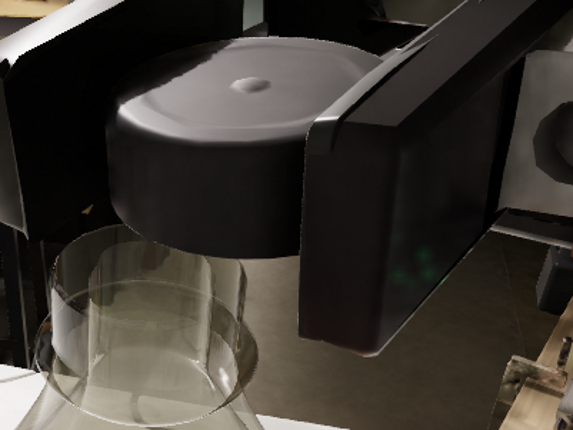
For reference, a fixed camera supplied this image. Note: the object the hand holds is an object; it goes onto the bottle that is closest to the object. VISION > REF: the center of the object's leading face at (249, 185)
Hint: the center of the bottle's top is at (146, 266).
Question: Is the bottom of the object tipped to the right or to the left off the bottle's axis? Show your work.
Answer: Bottom at (249, 185)
10 mm back along its center line: (250, 98)
If it were straight, that would be at (257, 97)
The difference has a component of 7.5 px to the left
At about 10.09 px/mm, that's 7.5 / 10.09 = 0.7 mm
Its tail end leans asin(0.7 / 10) = 4° that way, so its bottom points to the right
Answer: right

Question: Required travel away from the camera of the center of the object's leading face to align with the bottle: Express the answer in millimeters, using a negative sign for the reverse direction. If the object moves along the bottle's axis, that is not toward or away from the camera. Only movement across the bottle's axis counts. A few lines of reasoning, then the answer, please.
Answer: Bottom at (249, 185), bottle at (146, 266)
Gap along the axis ≈ 14.0 mm
Pushed straight on, it lands at (238, 291)
Its miss has a component of 19.8 px nearer to the camera
Scale that way ≈ 4.52 px/mm
Offset = 19.8 / 4.52 = 4.4 mm
Answer: 4.4
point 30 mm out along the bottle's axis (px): (152, 26)
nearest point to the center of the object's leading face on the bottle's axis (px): (148, 164)
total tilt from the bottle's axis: 4 deg
